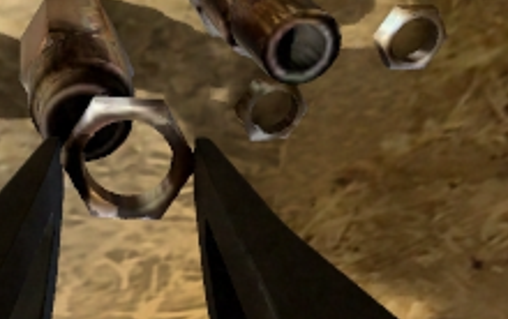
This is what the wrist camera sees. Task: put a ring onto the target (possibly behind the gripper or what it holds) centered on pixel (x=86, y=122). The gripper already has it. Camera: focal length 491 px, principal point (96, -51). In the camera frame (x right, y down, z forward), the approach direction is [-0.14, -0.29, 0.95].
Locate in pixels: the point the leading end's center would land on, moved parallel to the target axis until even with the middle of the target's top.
(122, 134)

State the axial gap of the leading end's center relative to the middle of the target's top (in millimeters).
6.3 mm

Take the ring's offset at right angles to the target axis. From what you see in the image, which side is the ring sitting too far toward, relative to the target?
The right

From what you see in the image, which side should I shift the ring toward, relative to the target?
The left

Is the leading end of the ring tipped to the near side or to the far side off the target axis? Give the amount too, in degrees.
Far side, 12°

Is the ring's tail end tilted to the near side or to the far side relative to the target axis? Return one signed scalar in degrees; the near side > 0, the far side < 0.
+12

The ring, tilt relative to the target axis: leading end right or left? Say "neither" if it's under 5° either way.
Right

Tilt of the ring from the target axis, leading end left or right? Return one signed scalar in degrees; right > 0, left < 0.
+9

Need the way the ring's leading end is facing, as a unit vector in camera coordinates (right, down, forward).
[0.06, -0.12, 0.99]

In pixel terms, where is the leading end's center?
(127, 153)

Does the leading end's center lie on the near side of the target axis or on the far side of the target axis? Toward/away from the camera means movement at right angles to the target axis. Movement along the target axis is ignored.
Far side

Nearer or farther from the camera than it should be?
farther

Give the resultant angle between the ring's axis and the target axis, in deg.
15°
